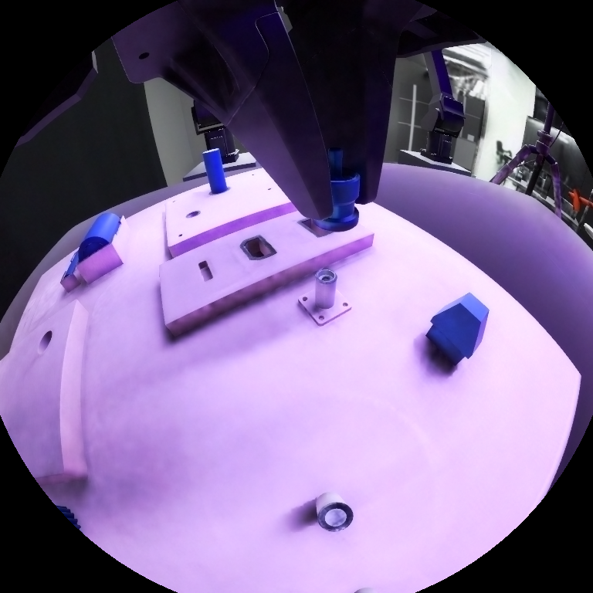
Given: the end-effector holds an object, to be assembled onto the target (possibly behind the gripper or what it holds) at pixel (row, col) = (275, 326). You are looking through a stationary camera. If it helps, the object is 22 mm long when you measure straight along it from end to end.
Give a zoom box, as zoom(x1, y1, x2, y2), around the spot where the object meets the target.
zoom(220, 100, 480, 360)
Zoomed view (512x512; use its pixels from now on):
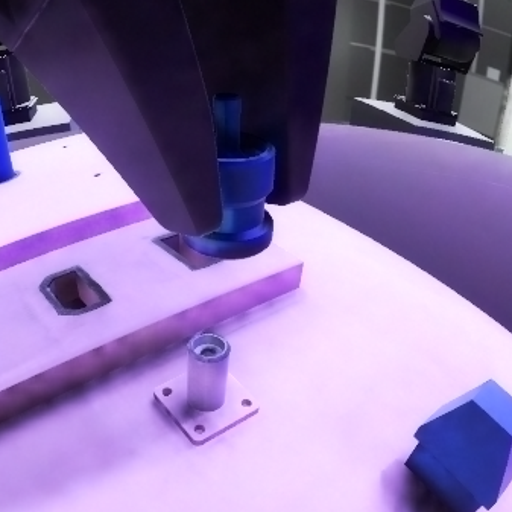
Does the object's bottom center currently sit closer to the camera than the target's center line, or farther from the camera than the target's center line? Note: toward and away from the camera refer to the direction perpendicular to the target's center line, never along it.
Closer
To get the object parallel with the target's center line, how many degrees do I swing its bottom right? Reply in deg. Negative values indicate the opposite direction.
-1
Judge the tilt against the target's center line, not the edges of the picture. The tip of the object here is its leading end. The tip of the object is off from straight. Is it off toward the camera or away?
away
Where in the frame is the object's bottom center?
(227, 235)
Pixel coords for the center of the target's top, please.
(208, 345)
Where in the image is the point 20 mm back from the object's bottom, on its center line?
(227, 108)
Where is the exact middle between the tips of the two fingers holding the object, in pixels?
(238, 211)
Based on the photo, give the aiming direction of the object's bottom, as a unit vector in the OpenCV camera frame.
[0.10, 0.61, 0.79]
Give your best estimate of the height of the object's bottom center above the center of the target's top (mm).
25 mm
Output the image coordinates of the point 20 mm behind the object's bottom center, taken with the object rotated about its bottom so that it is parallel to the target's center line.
(230, 105)
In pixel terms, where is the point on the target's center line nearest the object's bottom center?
(212, 227)
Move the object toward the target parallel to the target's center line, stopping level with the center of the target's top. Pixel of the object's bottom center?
(220, 354)
